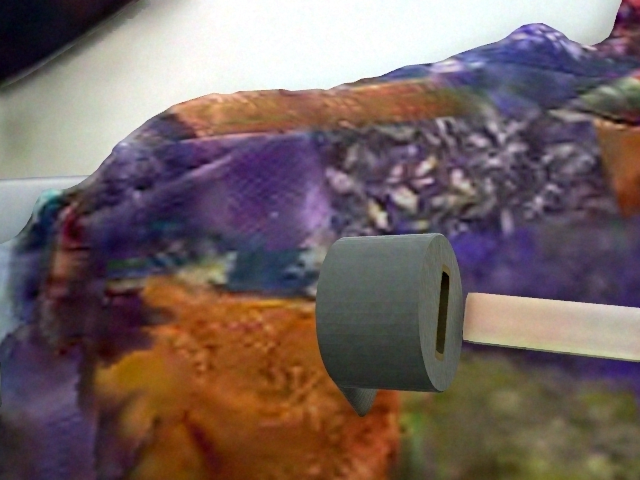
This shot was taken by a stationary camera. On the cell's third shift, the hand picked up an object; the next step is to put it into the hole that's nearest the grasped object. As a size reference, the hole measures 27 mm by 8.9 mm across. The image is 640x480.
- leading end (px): [463, 316]
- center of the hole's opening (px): [442, 312]
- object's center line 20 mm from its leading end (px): [523, 322]
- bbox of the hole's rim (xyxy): [436, 271, 449, 353]
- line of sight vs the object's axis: 84 deg
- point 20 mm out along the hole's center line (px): [506, 312]
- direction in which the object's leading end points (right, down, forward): [-0.95, -0.07, 0.30]
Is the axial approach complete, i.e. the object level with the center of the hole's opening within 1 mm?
yes
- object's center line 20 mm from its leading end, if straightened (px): [522, 316]
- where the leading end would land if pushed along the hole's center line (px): [460, 316]
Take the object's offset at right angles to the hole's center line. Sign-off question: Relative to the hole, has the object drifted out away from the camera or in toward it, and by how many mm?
Out away from the camera, 20.9 mm
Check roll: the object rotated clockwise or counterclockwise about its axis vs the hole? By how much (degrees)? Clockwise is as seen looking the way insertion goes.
20 deg clockwise
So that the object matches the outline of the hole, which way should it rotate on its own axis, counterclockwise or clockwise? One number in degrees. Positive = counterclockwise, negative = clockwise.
20
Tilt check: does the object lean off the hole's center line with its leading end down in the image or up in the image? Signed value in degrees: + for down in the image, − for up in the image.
-6
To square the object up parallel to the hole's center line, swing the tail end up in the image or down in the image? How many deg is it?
6 deg up
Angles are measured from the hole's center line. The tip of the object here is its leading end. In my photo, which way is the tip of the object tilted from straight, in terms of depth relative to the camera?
Toward the camera
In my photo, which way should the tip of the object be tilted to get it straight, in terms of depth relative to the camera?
Away from the camera
